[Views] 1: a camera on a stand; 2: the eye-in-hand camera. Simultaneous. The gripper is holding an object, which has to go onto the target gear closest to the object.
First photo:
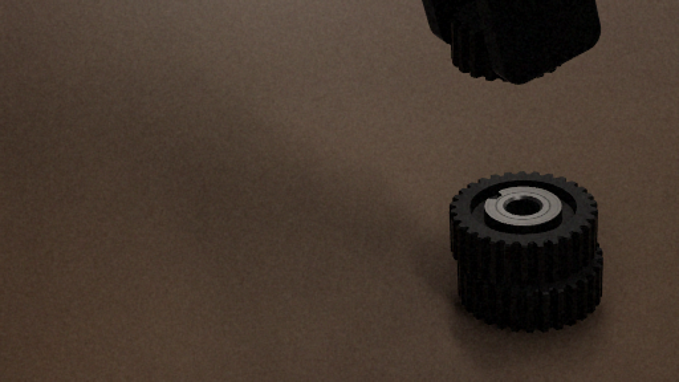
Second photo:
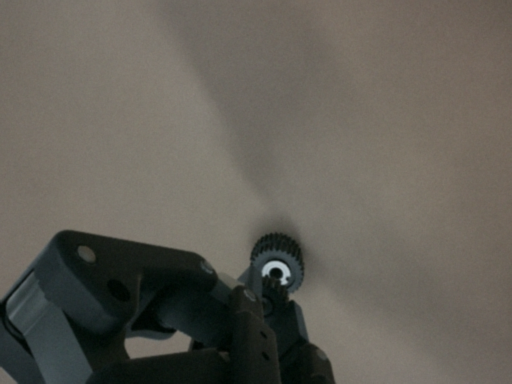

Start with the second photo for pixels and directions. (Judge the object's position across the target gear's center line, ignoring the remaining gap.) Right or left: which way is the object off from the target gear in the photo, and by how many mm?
Left, 2.6 mm
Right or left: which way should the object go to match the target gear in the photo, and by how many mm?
Right, 2.6 mm
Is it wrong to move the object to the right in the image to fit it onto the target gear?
No
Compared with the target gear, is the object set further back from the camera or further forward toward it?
Further forward
